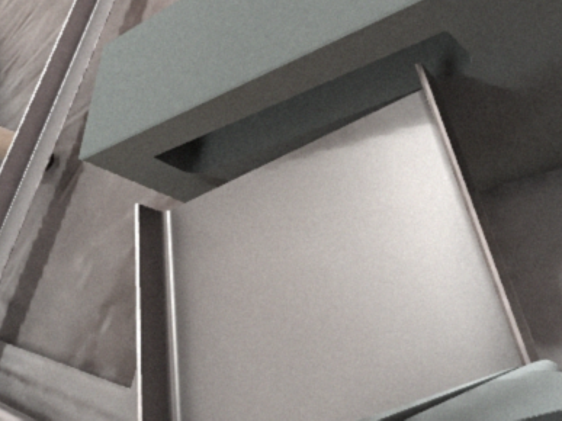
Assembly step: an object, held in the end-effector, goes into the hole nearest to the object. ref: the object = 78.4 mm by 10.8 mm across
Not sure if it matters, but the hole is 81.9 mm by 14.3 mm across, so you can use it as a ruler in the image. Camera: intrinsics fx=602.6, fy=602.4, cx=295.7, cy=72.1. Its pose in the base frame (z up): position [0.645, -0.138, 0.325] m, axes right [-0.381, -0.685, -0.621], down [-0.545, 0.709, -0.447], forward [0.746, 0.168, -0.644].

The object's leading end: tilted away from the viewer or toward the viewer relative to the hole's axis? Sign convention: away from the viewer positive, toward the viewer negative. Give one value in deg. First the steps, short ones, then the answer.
If it were straight, the object would be seen about 62° from end-on
It's seen about 61° from end-on
Its back end leans 62 - 61 = 1° toward the viewer, so its leading end points away from the viewer
Final answer: 1

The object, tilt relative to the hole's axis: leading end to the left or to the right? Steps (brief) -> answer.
Leading end at (275, 148)
50 mm back along its center line: (316, 391)
If it were straight, that would be at (271, 396)
The difference has a component of 45.2 px to the right
At about 5.57 px/mm, that's 45.2 / 5.57 = 8.1 mm
Its back end leans asin(8.1 / 50) = 9° that way, so its leading end points to the left
Final answer: Left

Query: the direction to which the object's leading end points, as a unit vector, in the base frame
[0.93, -0.35, 0.09]

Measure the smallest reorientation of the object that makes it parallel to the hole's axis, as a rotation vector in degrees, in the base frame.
[2, 4, -8]

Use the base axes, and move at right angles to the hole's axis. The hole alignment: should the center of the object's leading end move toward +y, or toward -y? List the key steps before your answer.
Move to the right ≈ 4.9 mm, along [-0.37, -0.68, -0.63]
Move away from the viewer ≈ -4.4 mm, along [0.30, 0.56, -0.77]
y: 4.9 × -0.68 + -4.4 × 0.56 = -5.8 mm
Final answer: -y

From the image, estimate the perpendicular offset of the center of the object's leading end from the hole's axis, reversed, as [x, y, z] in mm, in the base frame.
[-3.2, -5.8, 0.3]

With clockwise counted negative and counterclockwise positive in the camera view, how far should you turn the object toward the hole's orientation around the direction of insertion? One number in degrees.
+4°

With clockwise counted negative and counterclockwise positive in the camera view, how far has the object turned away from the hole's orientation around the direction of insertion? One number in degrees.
-4°

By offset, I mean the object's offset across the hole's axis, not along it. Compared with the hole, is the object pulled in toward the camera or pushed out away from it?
Pushed out

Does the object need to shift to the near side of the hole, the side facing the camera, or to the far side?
near

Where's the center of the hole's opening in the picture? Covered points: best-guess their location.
(296, 116)

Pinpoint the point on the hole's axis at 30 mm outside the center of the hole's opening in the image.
(297, 246)

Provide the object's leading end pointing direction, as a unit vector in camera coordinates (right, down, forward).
[-0.17, -0.80, 0.58]

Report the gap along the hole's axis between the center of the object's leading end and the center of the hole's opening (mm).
5.9 mm

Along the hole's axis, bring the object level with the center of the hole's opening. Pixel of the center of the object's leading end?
(275, 126)

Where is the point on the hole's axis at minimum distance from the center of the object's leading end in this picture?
(297, 139)
